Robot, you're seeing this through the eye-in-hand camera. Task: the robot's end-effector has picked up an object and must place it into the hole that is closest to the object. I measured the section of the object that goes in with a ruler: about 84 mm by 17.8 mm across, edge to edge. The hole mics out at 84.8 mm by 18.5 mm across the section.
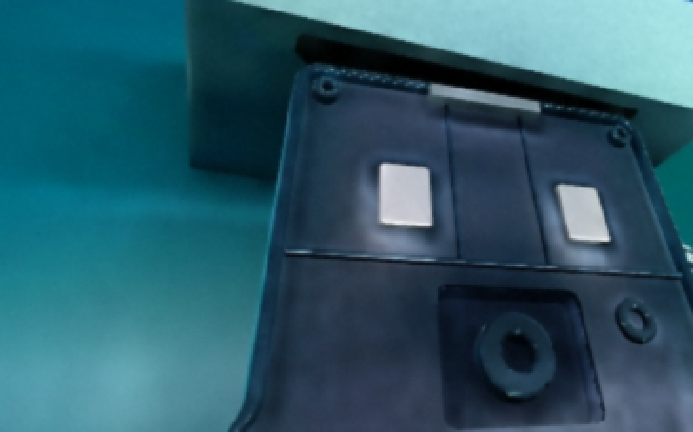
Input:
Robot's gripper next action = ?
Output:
Tilt the object's rear end 7 deg left and 10 deg away from the camera, pivoting on its leading end. Shift the object 1.6 mm toward the camera. Then guide it straight in.
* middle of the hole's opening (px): (472,93)
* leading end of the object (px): (472,112)
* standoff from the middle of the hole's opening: 4.3 mm
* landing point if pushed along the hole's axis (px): (473,97)
